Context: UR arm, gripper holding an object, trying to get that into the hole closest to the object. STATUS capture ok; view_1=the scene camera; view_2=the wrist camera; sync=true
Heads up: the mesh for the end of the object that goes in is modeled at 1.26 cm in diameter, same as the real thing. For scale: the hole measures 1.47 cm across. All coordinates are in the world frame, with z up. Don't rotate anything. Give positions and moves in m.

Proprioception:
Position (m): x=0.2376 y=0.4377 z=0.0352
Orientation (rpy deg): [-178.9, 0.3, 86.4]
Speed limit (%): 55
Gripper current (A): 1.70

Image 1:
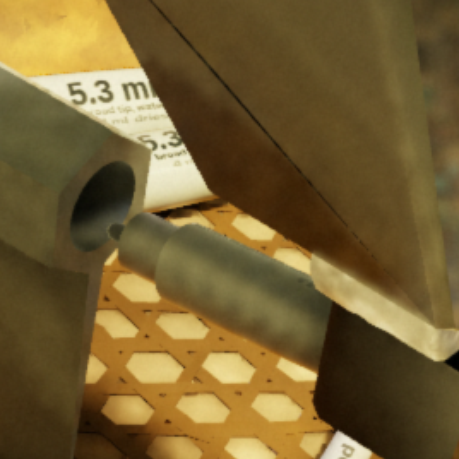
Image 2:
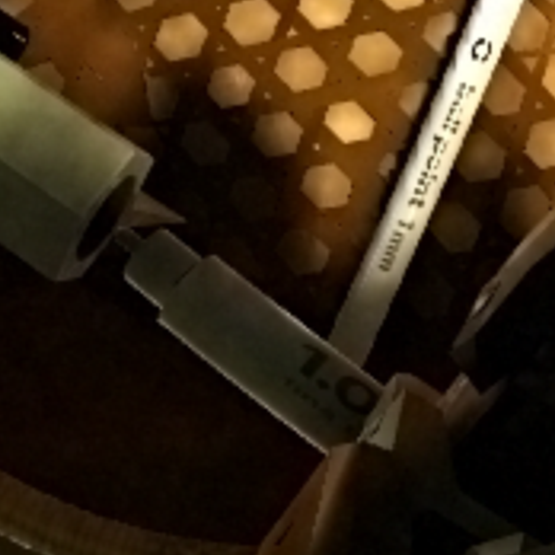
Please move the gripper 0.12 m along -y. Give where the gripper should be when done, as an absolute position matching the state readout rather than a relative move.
x=0.2376 y=0.3177 z=0.0352
